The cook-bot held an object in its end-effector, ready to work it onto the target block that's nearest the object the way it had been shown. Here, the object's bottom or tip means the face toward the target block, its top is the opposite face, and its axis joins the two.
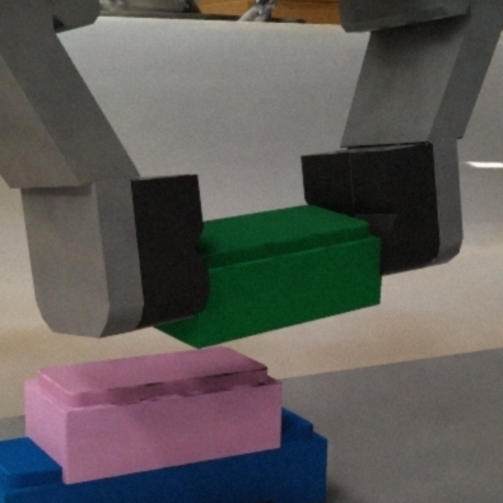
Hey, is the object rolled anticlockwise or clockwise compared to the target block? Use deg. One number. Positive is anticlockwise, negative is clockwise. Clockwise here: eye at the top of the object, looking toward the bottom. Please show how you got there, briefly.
Across its bottom, its midline runs from (160, 331) to (342, 289)
Matched to the target block, that would run from (149, 324) to (354, 295)
So it's rolled about 10° anticlockwise
Final answer: 10
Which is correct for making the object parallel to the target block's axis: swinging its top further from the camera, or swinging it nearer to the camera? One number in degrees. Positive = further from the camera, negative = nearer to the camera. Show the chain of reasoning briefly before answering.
Bottom at (257, 309)
10 mm back along its center line: (259, 238)
If it were straight, that would be at (258, 236)
The difference has a component of 1.3 px nearer to the camera
At about 1.22 px/mm, that's 1.3 / 1.22 = 1.1 mm
Its top leans asin(1.1 / 10) = 6° that way, so its bottom points further from the camera
Final answer: 6
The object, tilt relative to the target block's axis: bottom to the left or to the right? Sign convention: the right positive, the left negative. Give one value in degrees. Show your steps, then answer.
Bottom at (257, 309)
10 mm back along its center line: (259, 238)
If it were straight, that would be at (258, 236)
The difference has a component of 0.6 px to the right
At about 7.43 px/mm, that's 0.6 / 7.43 = 0.1 mm
Its top leans asin(0.1 / 10) = 1° that way, so its bottom points to the left
Final answer: -1
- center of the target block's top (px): (154, 367)
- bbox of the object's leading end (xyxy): [126, 276, 381, 349]
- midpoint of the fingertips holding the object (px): (268, 303)
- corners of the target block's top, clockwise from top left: (32, 367), (226, 344), (273, 367), (69, 394)
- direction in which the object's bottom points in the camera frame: [-0.04, 0.95, 0.32]
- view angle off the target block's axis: 74°
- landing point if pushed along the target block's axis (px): (256, 369)
